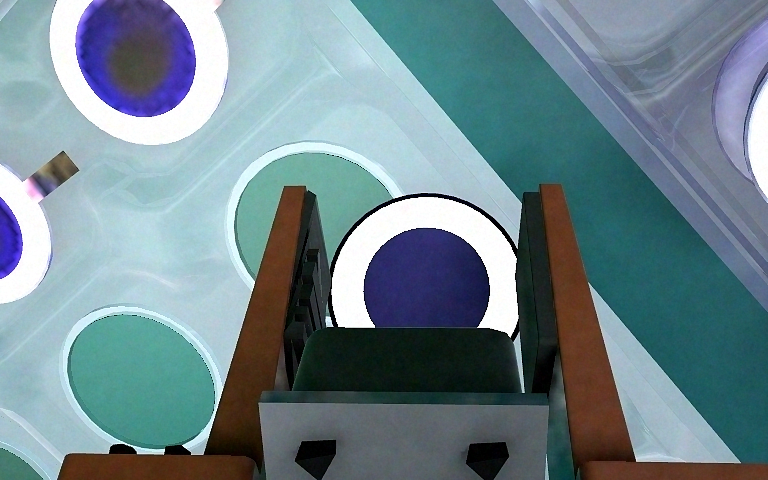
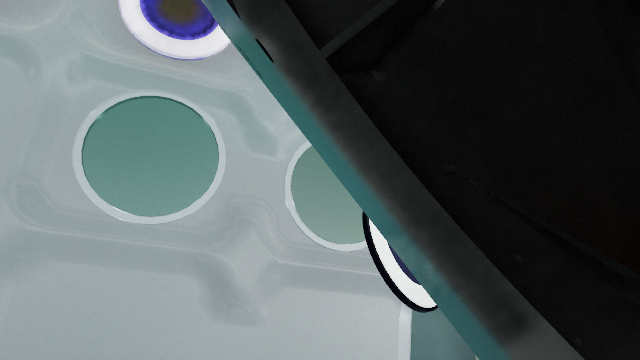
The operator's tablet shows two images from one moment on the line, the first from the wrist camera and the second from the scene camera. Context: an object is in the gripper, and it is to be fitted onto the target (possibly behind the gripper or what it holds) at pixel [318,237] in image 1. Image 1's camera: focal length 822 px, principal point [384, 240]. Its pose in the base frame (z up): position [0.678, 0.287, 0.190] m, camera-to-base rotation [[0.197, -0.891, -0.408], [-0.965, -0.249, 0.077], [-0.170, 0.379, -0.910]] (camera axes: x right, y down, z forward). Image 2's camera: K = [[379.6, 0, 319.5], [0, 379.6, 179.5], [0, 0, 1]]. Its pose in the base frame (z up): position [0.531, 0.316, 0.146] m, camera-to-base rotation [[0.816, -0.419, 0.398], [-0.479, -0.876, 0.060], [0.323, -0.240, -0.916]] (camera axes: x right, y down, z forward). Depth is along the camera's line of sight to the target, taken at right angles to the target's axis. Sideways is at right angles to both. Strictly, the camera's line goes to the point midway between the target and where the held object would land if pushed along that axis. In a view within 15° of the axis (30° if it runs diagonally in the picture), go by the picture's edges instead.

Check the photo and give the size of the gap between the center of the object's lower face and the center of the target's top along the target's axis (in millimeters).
14.8
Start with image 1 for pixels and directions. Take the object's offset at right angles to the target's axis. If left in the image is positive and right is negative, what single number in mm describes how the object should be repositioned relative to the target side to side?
+27.3 mm
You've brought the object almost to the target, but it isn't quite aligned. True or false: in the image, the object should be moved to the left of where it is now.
True
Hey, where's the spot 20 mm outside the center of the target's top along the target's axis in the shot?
[296, 272]
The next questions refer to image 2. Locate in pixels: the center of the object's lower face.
[402, 249]
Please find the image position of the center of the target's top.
[344, 189]
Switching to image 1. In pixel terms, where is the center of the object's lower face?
[426, 290]
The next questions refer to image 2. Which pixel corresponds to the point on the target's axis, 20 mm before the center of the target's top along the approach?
[367, 176]
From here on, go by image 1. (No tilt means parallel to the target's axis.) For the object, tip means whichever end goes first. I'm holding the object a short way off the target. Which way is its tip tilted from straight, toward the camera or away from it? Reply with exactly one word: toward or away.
away
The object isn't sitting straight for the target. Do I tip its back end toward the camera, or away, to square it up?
Away
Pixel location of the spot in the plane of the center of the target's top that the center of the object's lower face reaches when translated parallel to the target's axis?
[434, 263]
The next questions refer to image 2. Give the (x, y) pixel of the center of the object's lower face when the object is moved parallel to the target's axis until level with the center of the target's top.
[382, 252]
